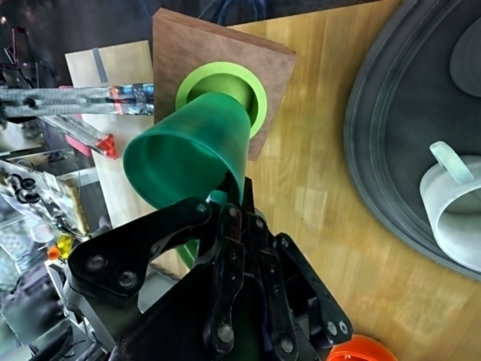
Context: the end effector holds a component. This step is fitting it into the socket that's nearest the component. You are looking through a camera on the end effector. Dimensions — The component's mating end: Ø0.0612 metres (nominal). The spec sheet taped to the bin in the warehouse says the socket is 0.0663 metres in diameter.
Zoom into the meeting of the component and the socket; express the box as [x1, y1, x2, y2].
[100, 0, 300, 200]
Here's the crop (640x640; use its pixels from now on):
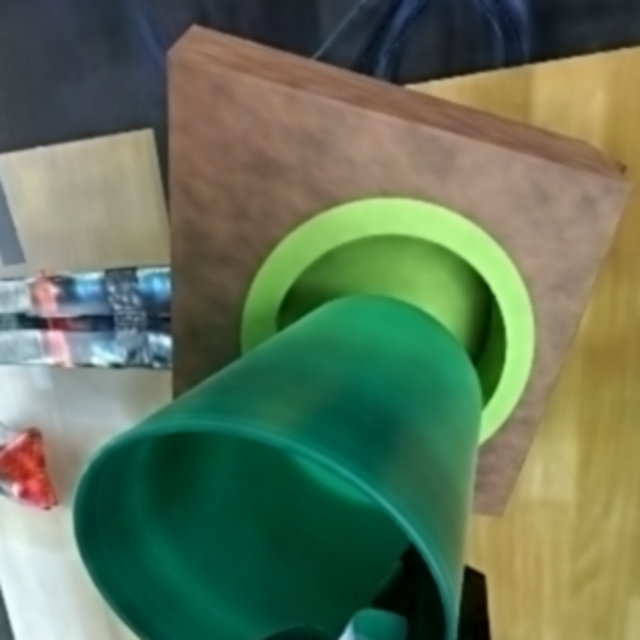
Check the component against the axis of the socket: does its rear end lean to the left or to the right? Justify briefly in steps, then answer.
Leading end at (384, 394)
50 mm back along its center line: (321, 499)
If it were straight, that would be at (401, 507)
The difference has a component of 76.9 px to the left
At about 4.45 px/mm, that's 76.9 / 4.45 = 17.3 mm
Its rear end leans asin(17.3 / 50) = 20° that way, so its leading end points to the right
Answer: Left
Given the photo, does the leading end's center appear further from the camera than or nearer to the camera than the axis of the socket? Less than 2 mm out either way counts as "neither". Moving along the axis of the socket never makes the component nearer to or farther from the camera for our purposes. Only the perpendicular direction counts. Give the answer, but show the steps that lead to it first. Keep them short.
Leading end at (384, 394), socket at (392, 358)
Gap along the axis ≈ 10.8 mm
Pushed straight in, it lands at (381, 375)
Its miss has a component of 15.4 px further from the camera
Scale that way ≈ 3.24 px/mm
Offset = 15.4 / 3.24 = 4.8 mm
Answer: Further
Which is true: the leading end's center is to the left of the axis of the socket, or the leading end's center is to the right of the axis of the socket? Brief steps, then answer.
Leading end at (384, 394), socket at (392, 358)
Gap along the axis ≈ 10.8 mm
Pushed straight in, it lands at (381, 375)
Its miss has a component of 13.5 px to the left
Scale that way ≈ 3.49 px/mm
Offset = 13.5 / 3.49 = 3.9 mm
Answer: Left
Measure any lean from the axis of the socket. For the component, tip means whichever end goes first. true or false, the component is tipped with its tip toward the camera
false
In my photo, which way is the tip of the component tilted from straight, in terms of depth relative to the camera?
Away from the camera
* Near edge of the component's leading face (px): (369, 292)
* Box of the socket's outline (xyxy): [272, 233, 506, 455]
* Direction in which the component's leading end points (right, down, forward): [0.21, -0.67, 0.72]
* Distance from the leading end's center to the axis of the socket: 6.1 mm
